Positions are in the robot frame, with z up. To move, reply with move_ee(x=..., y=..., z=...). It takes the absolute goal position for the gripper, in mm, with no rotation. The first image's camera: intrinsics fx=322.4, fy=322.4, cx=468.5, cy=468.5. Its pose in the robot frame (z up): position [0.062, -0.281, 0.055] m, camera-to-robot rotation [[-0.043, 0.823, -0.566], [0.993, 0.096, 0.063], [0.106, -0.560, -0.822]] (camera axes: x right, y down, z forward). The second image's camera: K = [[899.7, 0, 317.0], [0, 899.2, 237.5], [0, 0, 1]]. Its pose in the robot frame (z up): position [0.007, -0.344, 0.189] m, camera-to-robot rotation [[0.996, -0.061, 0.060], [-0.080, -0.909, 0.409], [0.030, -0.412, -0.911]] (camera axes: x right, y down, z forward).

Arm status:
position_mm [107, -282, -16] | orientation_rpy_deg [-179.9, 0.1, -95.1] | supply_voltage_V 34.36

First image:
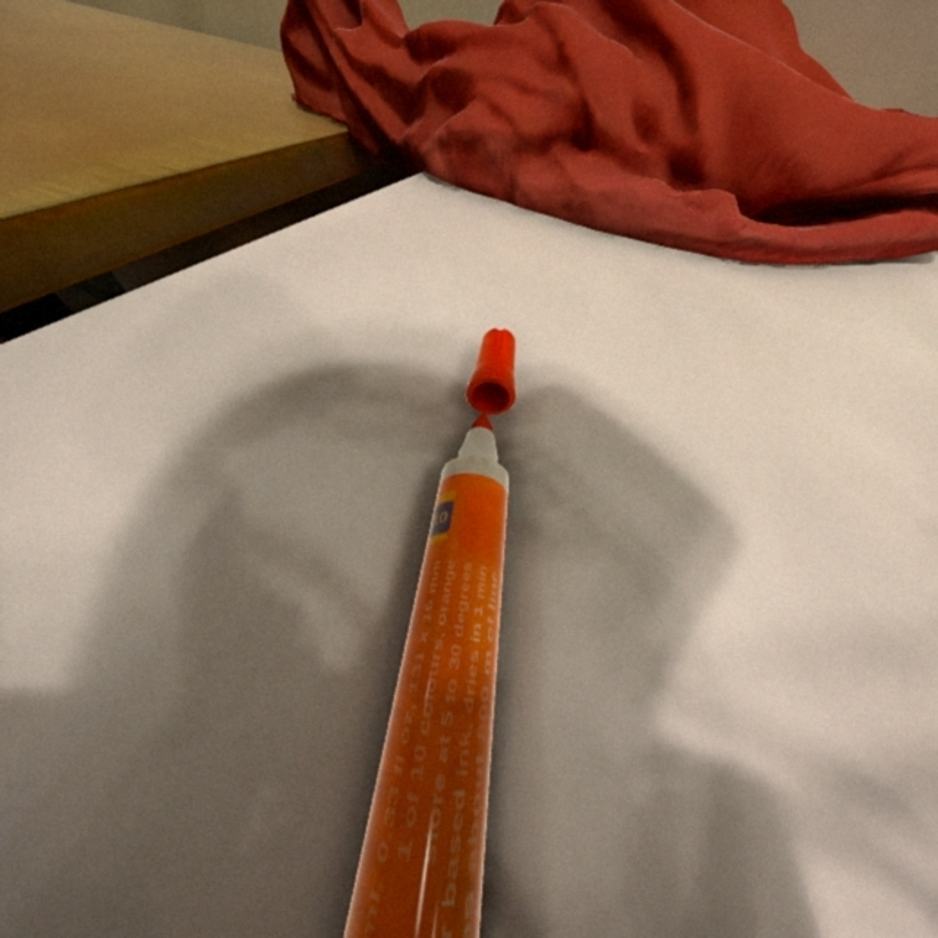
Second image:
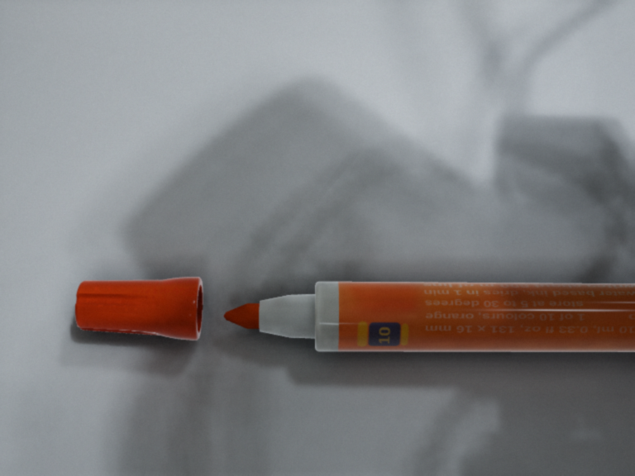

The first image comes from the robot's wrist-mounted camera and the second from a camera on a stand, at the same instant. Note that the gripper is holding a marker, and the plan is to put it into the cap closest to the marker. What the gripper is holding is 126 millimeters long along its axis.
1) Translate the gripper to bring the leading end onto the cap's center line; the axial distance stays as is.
move_ee(x=107, y=-281, z=-14)
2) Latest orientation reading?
[-179.9, 0.1, -95.1]
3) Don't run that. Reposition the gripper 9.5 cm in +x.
move_ee(x=202, y=-282, z=-16)
